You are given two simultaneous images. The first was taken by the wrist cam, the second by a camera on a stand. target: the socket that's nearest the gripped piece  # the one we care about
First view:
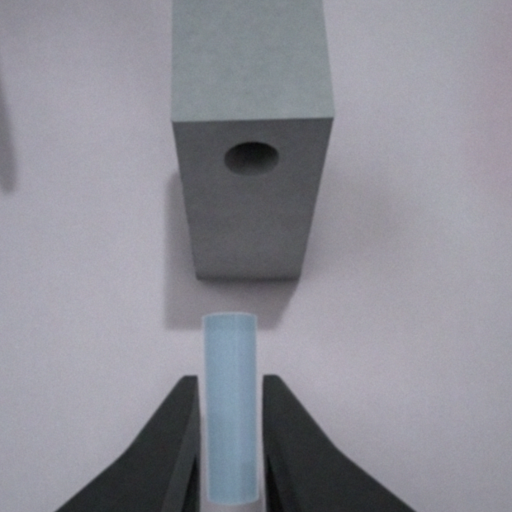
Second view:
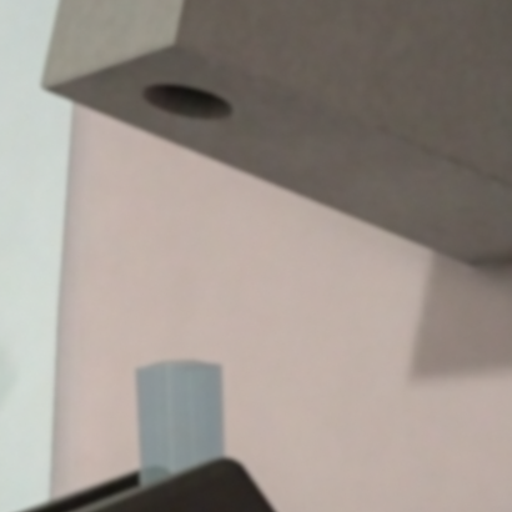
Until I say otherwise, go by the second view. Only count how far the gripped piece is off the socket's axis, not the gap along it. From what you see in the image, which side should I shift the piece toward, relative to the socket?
The left

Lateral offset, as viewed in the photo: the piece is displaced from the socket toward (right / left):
Right

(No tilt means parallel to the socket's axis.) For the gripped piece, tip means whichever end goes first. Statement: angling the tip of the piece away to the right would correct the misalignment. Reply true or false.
true

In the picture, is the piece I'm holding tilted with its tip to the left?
Yes

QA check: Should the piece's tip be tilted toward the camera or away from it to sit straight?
The tip should be tilted 9.4° away from the camera.

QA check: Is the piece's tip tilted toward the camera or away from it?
The tip is tilted 9.4° toward the camera.

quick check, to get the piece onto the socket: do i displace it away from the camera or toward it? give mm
toward the camera, 8.9 mm

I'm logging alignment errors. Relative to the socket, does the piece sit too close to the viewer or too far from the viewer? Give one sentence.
It sits too far from the viewer.

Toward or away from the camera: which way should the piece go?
Toward the camera
